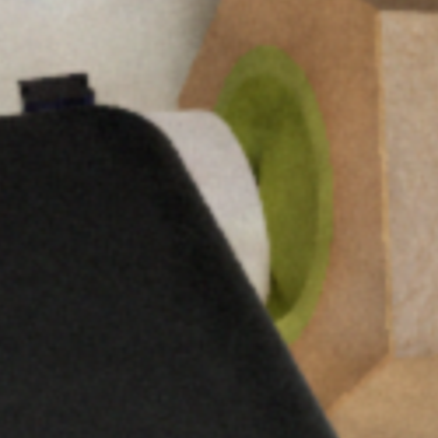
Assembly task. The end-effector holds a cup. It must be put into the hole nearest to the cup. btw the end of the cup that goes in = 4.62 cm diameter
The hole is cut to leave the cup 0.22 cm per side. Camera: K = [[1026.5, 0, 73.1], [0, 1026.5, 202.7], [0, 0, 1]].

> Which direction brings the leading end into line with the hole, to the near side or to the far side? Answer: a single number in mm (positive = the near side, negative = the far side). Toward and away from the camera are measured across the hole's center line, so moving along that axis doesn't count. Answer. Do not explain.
-3

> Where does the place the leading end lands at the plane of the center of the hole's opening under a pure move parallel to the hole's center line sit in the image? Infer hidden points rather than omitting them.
[265, 218]

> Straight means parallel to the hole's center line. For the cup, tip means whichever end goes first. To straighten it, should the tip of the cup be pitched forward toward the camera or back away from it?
The tip should be pitched back away from the camera.

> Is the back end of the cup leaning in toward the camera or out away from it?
away

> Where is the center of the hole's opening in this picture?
[259, 198]

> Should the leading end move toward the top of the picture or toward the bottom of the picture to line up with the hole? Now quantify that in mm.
up, 4 mm

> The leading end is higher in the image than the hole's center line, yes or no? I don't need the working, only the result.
no

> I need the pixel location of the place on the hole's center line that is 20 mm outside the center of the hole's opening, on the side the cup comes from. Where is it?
[165, 199]

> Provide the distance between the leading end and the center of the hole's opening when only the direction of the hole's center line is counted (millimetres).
9 mm

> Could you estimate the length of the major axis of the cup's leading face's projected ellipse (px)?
224 px

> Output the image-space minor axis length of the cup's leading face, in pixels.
77 px

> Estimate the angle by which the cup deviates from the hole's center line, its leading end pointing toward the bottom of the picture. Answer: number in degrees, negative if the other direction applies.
-10.0

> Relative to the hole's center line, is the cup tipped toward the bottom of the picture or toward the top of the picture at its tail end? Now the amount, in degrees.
down, 10.0°

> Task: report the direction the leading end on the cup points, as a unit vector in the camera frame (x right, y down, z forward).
[0.96, -0.19, 0.21]

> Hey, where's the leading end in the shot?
[223, 219]

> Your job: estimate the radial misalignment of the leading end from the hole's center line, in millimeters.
5 mm
